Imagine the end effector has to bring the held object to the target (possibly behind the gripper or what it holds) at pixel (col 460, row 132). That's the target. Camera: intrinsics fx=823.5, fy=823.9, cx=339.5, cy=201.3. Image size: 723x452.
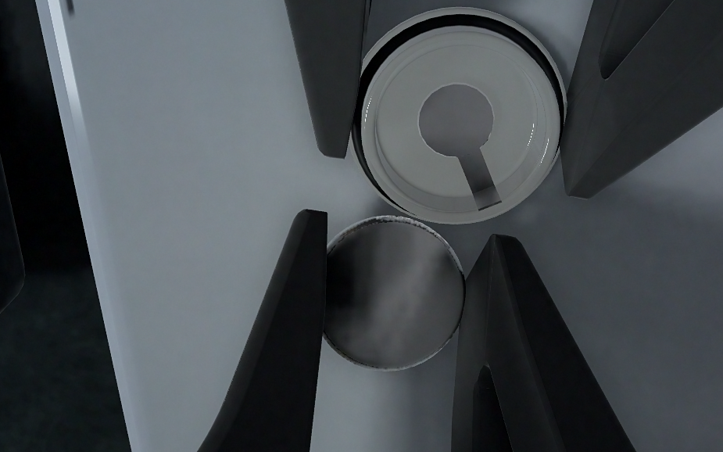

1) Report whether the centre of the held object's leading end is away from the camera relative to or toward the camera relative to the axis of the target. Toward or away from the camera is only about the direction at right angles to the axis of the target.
away

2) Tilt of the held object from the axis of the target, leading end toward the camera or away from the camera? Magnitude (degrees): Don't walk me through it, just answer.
12° away

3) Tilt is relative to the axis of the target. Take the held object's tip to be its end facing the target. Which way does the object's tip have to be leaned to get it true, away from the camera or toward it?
Toward

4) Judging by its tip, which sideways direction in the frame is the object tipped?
Left

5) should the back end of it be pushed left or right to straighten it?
left
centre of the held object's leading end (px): [386, 290]
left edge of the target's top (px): [362, 150]
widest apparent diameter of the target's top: 202 px
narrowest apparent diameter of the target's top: 191 px
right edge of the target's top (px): [561, 114]
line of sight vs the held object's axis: 14°
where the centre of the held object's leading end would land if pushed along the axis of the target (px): [385, 278]
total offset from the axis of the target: 2.2 cm
